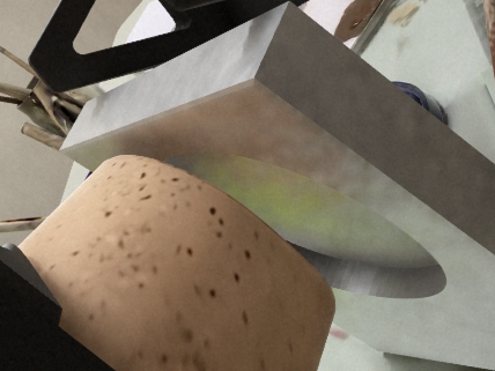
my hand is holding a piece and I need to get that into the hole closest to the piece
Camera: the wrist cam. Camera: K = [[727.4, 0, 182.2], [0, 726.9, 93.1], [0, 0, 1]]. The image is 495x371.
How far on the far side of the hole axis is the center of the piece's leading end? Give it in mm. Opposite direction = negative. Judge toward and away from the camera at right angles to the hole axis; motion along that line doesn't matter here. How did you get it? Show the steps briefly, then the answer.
Leading end at (214, 234), hole at (290, 231)
Gap along the axis ≈ 9.8 mm
Pushed straight in, it lands at (227, 204)
Its miss has a component of 1.3 px away from the camera
Scale that way ≈ 1.04 px/mm
Offset = 1.3 / 1.04 = 1.2 mm
Answer: 1.2

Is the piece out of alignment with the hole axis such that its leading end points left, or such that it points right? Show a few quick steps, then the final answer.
Leading end at (214, 234)
30 mm back along its center line: (157, 325)
If it were straight, that would be at (170, 333)
The difference has a component of 14.9 px left
At about 3.69 px/mm, that's 14.9 / 3.69 = 4.0 mm
Its back end leans asin(4.0 / 30) = 8° that way, so its leading end points right
Answer: Right

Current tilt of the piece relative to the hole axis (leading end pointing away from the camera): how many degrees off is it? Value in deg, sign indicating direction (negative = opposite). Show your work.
If it were straight, the piece would be seen about 75° from end-on
It's seen about 74° from end-on
Its back end leans 75 - 74 = 1° toward the camera, so its leading end points away from the camera
Answer: 1
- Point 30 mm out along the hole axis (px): (251, 329)
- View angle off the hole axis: 72 deg
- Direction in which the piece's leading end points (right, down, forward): [0.53, -0.74, 0.41]
